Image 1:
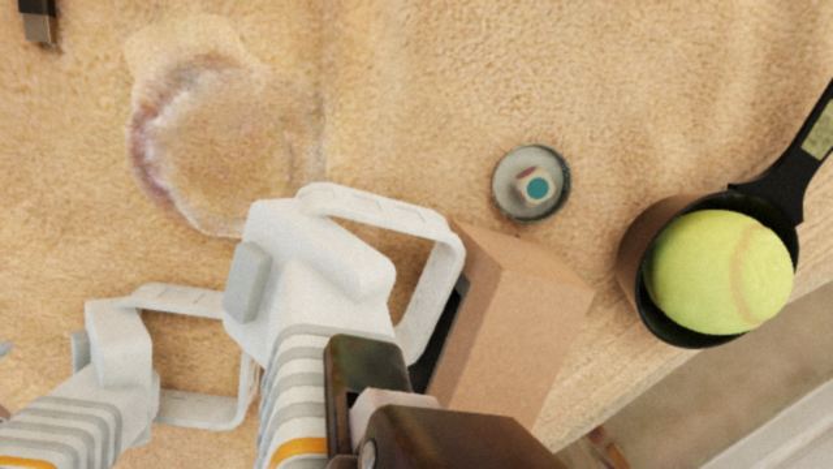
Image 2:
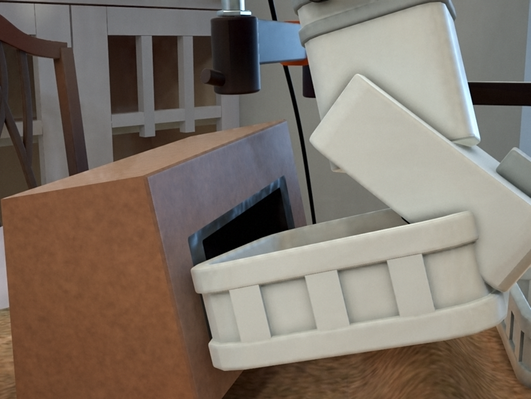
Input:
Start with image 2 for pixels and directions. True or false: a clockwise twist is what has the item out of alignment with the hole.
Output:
True
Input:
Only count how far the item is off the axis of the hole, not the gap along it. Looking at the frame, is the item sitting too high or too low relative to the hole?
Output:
Too low
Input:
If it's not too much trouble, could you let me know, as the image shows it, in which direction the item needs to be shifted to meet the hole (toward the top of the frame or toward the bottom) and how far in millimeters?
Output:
Toward the top of the frame, 12.8 mm
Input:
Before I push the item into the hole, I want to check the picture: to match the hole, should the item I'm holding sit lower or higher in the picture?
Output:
higher
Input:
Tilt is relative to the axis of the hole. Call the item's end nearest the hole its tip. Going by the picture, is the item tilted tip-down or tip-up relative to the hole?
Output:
tip-down
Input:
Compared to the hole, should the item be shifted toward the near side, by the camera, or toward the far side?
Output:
Toward the far side, 27.3 mm.
